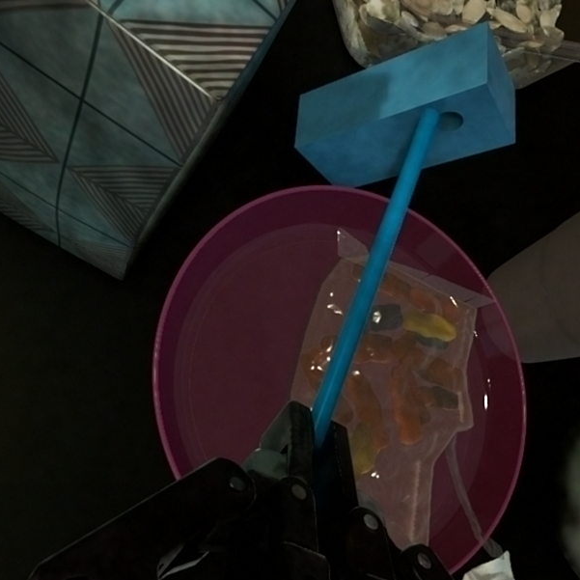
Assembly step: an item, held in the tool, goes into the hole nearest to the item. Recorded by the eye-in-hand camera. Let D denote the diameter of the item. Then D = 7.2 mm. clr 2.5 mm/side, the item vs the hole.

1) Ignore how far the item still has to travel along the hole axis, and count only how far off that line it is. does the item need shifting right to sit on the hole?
yes
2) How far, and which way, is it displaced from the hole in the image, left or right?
6.9 mm left
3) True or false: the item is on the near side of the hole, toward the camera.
True
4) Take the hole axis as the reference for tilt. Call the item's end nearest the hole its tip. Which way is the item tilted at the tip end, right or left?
Right
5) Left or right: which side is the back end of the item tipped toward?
Left
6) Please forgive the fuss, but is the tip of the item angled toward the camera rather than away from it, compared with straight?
No
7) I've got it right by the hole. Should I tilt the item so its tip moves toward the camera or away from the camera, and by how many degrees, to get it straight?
Tip toward the camera, 6°
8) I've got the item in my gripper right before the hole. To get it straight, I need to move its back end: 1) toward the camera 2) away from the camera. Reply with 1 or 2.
2
